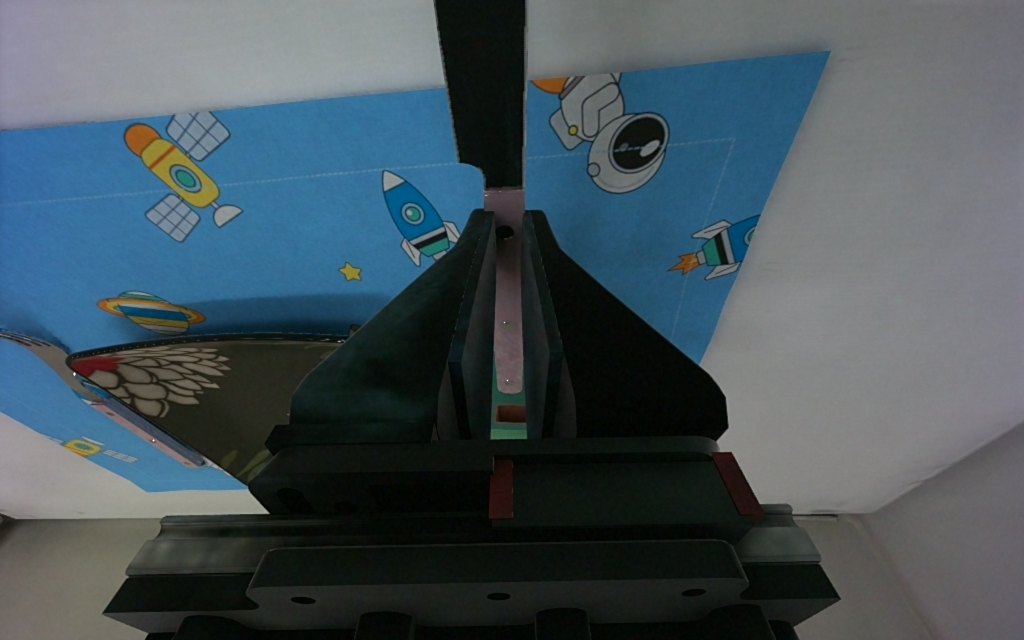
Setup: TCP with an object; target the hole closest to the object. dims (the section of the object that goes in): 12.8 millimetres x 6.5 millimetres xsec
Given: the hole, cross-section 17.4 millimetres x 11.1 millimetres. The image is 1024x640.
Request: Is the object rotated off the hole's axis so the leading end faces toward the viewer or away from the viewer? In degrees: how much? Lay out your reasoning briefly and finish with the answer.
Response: If it were straight, the object would be seen about 36° from end-on
It's seen about 28° from end-on
Its rear end leans 36 - 28 = 8° toward the viewer, so its leading end points away from the viewer
=> 8° away

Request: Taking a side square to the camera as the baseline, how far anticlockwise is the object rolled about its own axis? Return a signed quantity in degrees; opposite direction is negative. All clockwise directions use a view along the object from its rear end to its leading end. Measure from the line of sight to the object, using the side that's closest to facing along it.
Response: -4

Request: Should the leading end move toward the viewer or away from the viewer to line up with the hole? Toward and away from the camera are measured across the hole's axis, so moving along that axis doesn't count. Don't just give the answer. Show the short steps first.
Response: Leading end at (510,388), hole at (511,413)
Gap along the axis ≈ 21.9 mm
Pushed straight in, it lands at (511,411)
Its miss has a component of 2.4 px away from the viewer
Scale that way ≈ 1.53 px/mm
Offset = 2.4 / 1.53 = 1.6 mm
=> Toward

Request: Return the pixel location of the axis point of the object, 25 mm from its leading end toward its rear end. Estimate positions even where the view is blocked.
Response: (509,363)

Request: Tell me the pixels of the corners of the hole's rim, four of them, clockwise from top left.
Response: (497,405), (527,406), (527,423), (495,422)

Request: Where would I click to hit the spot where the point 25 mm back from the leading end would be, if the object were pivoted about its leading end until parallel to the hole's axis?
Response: (509,357)
